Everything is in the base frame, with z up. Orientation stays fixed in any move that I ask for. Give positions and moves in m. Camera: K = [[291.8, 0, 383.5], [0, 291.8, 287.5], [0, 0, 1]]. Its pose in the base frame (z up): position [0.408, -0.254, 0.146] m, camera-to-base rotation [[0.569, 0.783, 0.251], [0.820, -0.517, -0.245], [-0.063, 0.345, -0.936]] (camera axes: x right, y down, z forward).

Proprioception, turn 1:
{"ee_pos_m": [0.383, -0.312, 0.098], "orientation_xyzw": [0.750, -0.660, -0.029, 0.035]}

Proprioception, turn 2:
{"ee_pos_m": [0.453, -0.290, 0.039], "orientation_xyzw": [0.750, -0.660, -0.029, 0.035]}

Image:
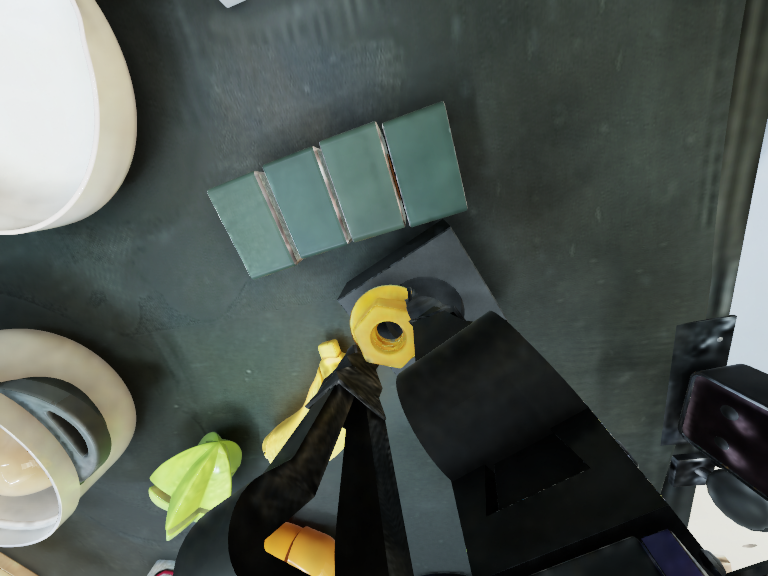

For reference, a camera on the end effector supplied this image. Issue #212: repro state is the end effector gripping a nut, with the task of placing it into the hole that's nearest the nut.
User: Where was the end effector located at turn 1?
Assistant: [0.383, -0.312, 0.098]

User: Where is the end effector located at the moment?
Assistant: [0.453, -0.290, 0.039]

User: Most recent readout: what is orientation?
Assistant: [0.750, -0.660, -0.029, 0.035]
